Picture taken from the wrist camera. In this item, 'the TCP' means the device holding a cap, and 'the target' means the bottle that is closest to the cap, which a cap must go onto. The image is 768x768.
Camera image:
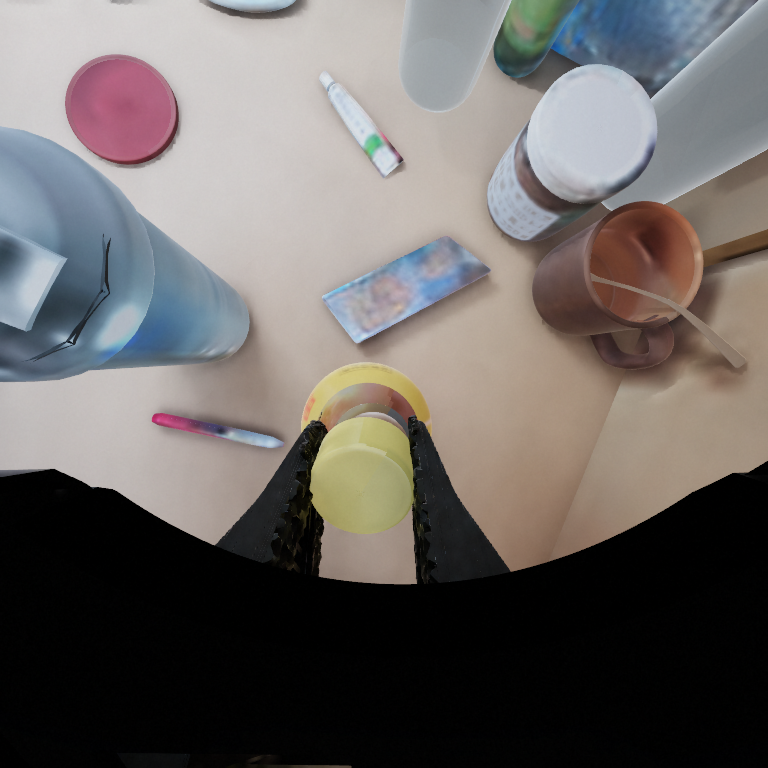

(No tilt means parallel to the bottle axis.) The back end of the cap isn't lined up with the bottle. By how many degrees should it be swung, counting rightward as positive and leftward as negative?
+8°

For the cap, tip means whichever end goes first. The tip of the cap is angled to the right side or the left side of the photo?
It is angled to the right side.

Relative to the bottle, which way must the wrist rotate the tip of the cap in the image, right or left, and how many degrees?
Left, 8 degrees

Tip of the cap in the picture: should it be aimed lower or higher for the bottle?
lower

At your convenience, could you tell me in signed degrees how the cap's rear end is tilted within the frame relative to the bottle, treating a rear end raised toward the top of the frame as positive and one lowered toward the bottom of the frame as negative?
-19°

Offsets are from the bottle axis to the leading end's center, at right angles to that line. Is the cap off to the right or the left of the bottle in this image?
The left

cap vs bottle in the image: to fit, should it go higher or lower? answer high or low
low
